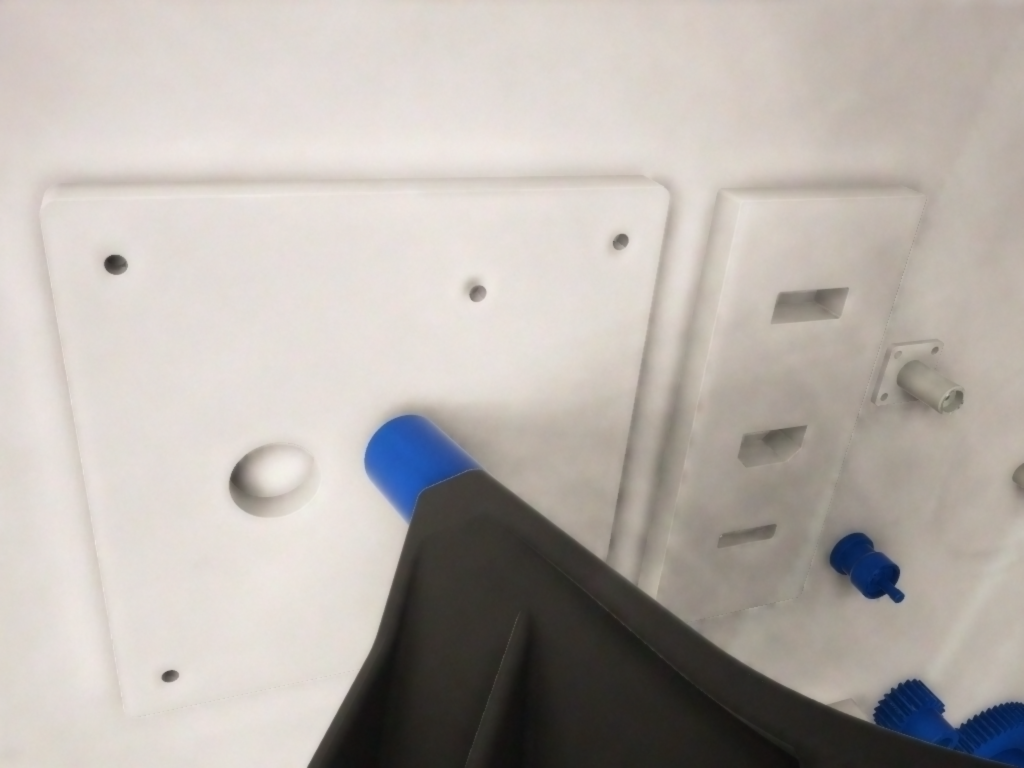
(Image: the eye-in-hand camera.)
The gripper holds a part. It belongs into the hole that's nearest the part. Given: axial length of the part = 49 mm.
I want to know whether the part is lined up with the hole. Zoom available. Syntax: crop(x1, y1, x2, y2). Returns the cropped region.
crop(160, 200, 640, 680)
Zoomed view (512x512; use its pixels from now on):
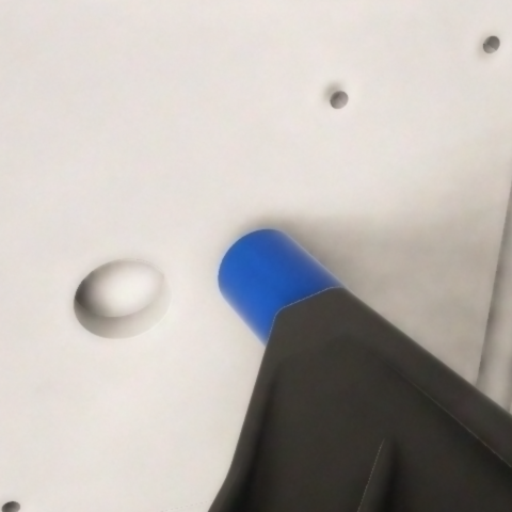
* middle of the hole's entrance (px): (123, 300)
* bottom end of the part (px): (259, 270)
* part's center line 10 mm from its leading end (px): (283, 294)
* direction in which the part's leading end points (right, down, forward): [-0.49, -0.33, 0.81]
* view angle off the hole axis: 35°
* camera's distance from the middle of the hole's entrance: 17.5 cm
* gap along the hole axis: 9.6 mm
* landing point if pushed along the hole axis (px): (246, 242)
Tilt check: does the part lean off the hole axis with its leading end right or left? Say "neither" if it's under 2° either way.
left
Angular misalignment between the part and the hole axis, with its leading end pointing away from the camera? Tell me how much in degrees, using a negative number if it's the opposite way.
+5
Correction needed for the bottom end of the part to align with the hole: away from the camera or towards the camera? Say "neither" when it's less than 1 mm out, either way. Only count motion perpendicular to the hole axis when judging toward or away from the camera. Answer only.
away
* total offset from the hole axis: 24.0 mm
